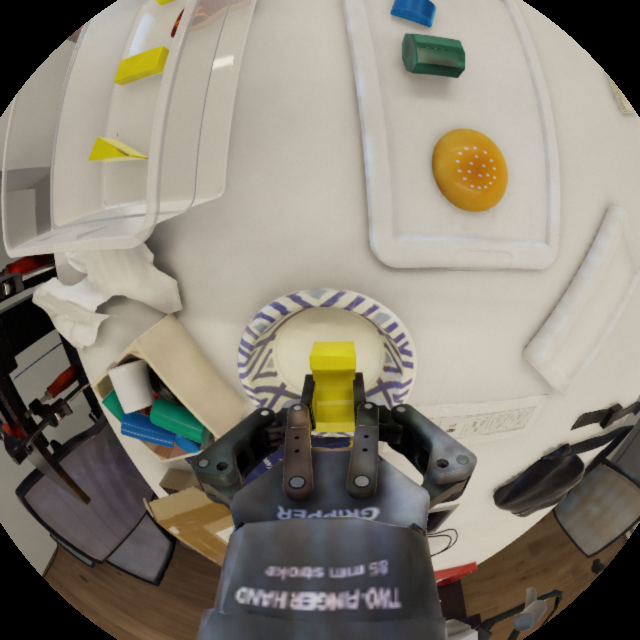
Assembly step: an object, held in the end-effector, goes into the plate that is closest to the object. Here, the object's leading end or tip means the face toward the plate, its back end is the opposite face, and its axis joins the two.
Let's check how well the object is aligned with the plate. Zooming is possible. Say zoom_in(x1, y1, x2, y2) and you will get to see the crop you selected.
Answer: zoom_in(170, 220, 490, 540)
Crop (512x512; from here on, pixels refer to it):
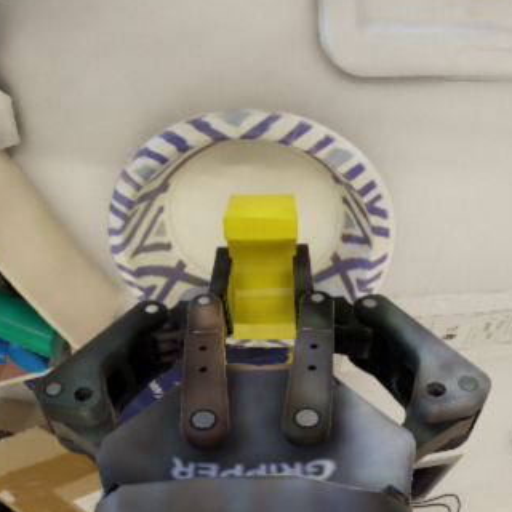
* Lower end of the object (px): (264, 253)
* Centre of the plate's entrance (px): (249, 257)
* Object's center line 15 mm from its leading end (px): (263, 268)
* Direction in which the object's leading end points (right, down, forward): [0.08, -0.23, 0.97]
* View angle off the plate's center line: 37°
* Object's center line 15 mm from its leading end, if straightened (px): (263, 273)
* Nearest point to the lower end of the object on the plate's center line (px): (248, 270)
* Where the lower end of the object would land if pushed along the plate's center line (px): (264, 241)
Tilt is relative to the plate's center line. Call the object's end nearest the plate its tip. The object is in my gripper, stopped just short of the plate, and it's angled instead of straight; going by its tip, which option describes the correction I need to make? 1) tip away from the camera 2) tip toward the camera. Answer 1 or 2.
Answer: 2
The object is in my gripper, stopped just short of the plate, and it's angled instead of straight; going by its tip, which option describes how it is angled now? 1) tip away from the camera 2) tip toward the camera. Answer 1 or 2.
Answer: 1
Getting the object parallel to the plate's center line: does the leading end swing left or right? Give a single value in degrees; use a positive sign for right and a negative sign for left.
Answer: -1
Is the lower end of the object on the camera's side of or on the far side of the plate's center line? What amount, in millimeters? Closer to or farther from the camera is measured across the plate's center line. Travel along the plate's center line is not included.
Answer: 10.6 mm to the camera's side
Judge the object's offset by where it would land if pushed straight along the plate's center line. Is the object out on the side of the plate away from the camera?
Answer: No
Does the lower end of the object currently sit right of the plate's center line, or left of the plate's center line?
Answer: Right
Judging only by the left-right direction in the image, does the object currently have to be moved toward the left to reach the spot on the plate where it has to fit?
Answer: Yes
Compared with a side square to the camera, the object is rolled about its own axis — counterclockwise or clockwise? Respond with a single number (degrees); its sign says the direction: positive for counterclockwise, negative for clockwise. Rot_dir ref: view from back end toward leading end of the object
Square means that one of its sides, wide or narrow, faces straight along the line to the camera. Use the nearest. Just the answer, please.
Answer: +5
